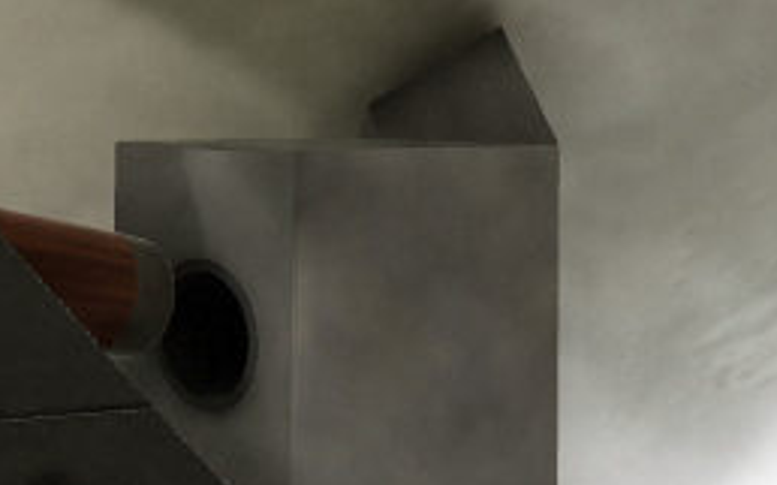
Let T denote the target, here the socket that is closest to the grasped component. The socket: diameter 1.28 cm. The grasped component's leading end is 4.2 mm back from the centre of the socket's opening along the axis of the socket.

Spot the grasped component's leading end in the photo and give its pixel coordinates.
[146, 300]
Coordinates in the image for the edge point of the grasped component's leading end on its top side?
[148, 245]
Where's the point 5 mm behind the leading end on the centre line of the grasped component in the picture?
[106, 293]
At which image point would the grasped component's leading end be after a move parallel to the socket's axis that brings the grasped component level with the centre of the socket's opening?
[177, 296]
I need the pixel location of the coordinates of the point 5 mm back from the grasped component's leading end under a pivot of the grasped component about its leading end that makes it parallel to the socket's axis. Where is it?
[108, 305]
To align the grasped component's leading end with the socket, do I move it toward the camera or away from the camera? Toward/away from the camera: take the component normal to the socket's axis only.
Toward
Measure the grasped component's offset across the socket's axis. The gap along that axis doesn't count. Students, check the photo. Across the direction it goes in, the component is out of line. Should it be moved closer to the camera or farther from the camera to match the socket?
Closer
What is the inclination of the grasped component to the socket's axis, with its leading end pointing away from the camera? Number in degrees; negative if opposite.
-1
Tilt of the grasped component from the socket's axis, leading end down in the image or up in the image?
Down
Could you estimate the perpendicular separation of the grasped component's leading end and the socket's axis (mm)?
5.1 mm
